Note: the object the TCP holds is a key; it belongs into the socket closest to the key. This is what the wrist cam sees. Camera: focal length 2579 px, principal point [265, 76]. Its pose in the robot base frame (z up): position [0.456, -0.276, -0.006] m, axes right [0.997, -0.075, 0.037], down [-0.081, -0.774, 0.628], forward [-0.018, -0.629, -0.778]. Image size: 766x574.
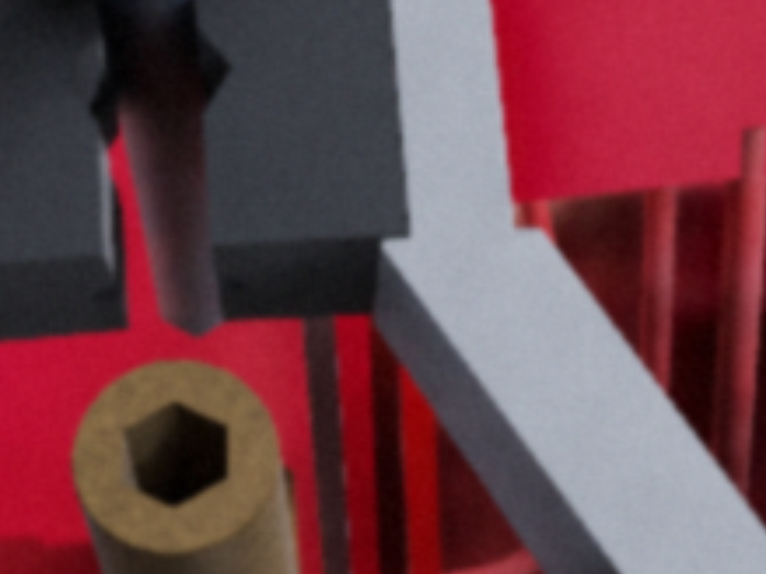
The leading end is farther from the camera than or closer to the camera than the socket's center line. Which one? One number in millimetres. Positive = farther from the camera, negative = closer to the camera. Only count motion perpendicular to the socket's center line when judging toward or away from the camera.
0
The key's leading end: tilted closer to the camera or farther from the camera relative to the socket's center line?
farther
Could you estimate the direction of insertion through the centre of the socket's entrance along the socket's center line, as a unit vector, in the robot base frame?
[0.00, -0.94, -0.35]
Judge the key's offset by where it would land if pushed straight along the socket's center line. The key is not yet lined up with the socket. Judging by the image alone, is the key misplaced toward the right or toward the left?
Toward the right
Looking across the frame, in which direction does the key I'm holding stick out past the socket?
To the right.
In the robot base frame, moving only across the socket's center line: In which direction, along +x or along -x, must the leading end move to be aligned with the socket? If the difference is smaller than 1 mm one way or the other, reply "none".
-x
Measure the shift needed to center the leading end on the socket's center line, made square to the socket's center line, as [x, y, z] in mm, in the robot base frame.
[-4.1, -0.3, 0.7]
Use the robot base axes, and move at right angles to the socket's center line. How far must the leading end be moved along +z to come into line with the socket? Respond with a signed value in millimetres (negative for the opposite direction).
1
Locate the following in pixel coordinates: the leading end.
[196, 297]
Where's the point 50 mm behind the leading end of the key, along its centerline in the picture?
[156, 70]
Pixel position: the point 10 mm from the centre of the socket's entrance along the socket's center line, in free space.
[163, 406]
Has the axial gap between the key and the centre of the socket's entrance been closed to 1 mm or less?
no
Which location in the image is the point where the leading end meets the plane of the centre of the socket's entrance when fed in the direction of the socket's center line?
[223, 442]
